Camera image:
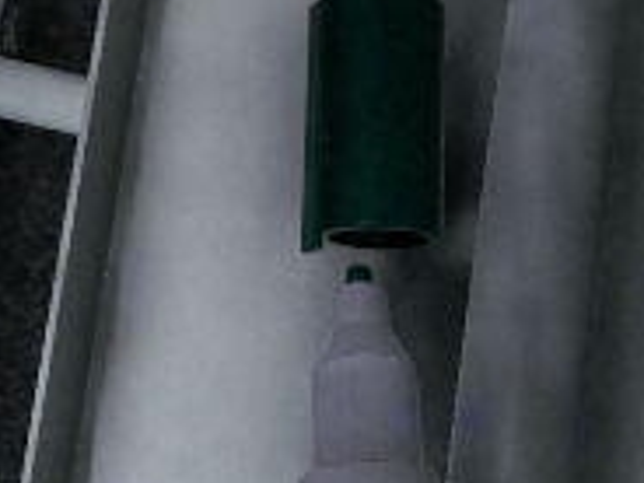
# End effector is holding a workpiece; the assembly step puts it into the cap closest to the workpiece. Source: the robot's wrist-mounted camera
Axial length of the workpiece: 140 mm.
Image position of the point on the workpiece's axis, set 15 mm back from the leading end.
(363, 369)
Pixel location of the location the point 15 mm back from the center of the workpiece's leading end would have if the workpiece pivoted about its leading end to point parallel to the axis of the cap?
(354, 378)
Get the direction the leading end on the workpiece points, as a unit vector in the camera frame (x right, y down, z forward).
[-0.05, -0.91, 0.40]
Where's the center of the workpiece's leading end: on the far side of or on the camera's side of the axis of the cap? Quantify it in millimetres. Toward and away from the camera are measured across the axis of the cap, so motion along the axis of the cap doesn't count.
Hard to tell from this view: probably between 12 mm to the camera's side and 1 mm to the camera's side. I'd look again from closer, or from another side.
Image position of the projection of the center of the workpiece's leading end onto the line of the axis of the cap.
(377, 272)
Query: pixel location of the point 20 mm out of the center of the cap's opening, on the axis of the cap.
(374, 383)
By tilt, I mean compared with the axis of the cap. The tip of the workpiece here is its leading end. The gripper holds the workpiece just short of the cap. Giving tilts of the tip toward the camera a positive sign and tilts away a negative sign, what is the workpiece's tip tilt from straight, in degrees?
-19°
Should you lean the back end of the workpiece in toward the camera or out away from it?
away
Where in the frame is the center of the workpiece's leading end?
(358, 266)
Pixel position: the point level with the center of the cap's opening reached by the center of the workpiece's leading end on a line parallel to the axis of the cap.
(359, 232)
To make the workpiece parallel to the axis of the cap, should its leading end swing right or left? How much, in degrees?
4 degrees right
